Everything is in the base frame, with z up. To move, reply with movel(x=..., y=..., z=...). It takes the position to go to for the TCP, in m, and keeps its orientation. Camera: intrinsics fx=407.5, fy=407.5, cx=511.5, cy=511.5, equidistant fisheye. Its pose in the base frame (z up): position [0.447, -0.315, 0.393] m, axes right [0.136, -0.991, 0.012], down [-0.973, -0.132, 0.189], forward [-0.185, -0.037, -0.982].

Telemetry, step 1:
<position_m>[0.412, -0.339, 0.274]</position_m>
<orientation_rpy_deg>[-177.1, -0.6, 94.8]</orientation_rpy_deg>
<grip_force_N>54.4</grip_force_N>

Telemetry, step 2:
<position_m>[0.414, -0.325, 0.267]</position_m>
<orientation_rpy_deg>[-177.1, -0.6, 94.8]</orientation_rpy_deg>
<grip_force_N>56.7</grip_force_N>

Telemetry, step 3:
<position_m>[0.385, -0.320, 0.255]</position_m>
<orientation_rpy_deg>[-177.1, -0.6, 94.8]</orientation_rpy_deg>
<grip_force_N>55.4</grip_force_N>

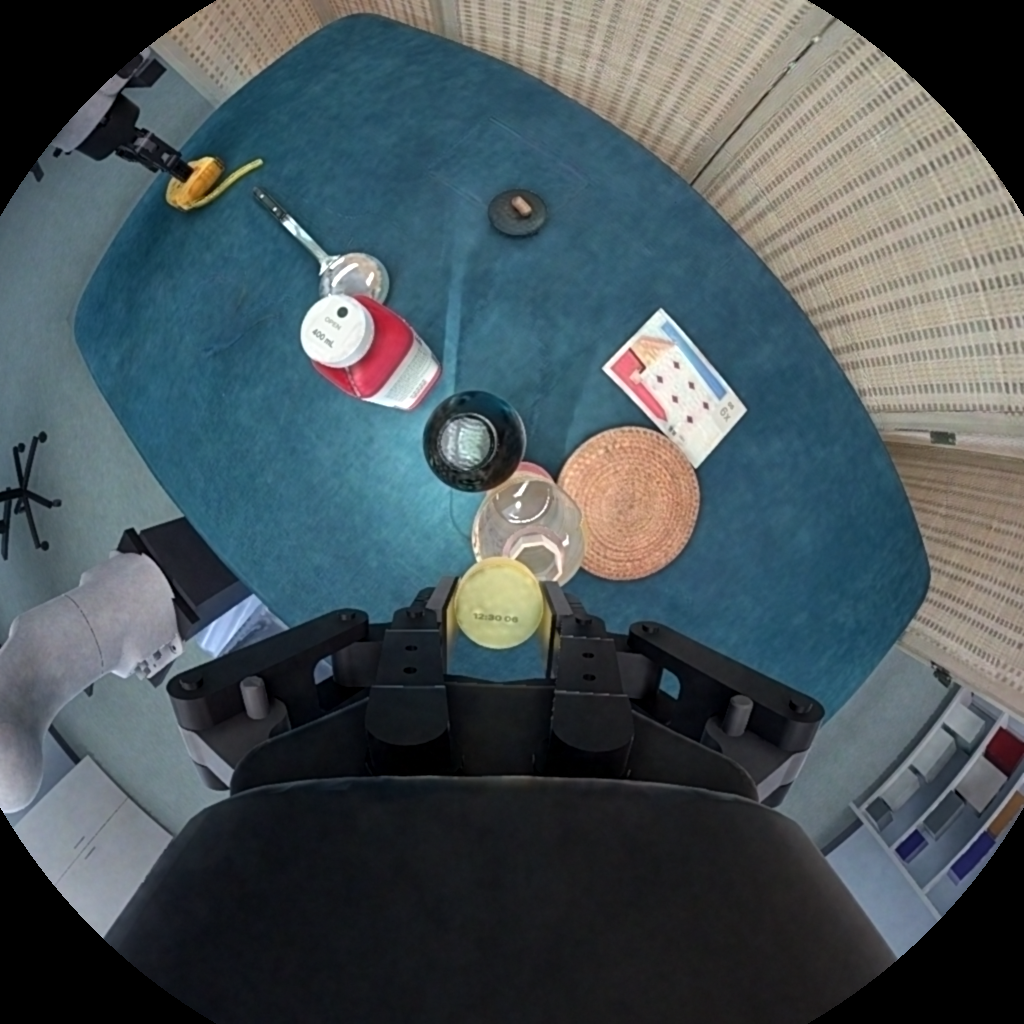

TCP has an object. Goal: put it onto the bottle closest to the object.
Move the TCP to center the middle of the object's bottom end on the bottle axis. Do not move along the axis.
movel(x=0.386, y=-0.336, z=0.255)

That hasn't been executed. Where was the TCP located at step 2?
[0.414, -0.325, 0.267]

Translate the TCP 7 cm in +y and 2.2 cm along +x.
movel(x=0.407, y=-0.250, z=0.255)
